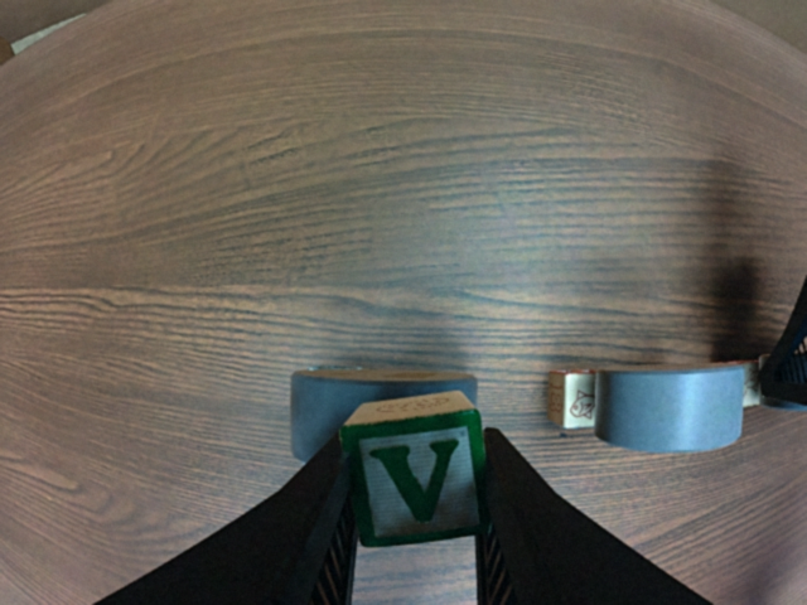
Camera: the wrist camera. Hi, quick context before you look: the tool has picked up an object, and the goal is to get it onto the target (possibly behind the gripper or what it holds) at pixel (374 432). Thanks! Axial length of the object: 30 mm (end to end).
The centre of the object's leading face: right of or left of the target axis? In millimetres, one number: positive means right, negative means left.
13

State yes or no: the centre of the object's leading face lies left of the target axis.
No

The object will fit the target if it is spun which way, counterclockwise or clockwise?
clockwise

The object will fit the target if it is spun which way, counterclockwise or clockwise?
clockwise

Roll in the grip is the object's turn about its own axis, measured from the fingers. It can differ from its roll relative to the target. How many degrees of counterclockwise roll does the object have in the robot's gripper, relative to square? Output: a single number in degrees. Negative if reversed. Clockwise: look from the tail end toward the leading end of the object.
8

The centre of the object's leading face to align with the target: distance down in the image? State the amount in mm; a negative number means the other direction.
-1

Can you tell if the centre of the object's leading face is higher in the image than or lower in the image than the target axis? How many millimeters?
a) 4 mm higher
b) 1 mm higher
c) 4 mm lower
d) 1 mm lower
d
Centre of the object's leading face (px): (417, 447)
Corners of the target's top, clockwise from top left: (347, 381), (402, 383), (401, 481), (347, 478)
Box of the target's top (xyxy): [347, 381, 402, 481]
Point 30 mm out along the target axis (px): (361, 457)
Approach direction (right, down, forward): [0.03, 0.13, 0.99]
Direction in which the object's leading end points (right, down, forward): [0.03, 0.10, 0.99]

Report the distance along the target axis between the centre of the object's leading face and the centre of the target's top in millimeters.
Hard to tell from nearly end-on: probably 7 to 21 mm. A side view would settle it.
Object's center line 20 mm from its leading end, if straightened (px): (418, 467)
